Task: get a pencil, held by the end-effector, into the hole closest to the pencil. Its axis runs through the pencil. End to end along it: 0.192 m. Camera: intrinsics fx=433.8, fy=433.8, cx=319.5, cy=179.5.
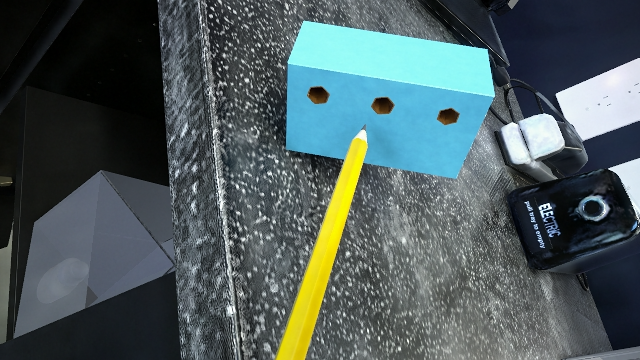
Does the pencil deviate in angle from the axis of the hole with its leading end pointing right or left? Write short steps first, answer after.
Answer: Leading end at [365, 124]
50 mm back along its center line: [339, 205]
If it were straight, that would be at [351, 220]
The difference has a component of 13.3 px left
At about 3.0 px/mm, that's 13.3 / 3.0 = 4.4 mm
Its back end leans asin(4.4 / 50) = 5° that way, so its leading end points right
Answer: Right
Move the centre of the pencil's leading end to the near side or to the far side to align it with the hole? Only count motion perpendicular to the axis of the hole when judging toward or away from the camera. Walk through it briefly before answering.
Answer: Leading end at [365, 124], hole at [382, 105]
Gap along the axis ≈ 6.5 mm
Pushed straight in, it lands at [366, 114]
Its miss has a component of 10.9 px to the far side
Scale that way ≈ 1.89 px/mm
Offset = 10.9 / 1.89 = 5.8 mm
Answer: Near side
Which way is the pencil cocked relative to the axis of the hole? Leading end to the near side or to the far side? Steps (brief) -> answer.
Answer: Leading end at [365, 124]
50 mm back along its center line: [339, 205]
If it were straight, that would be at [351, 220]
The difference has a component of 11.8 px to the near side
At about 1.83 px/mm, that's 11.8 / 1.83 = 6.4 mm
Its back end leans asin(6.4 / 50) = 7° that way, so its leading end points to the far side
Answer: Far side
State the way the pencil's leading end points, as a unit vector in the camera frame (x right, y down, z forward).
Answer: [0.25, -0.63, 0.74]
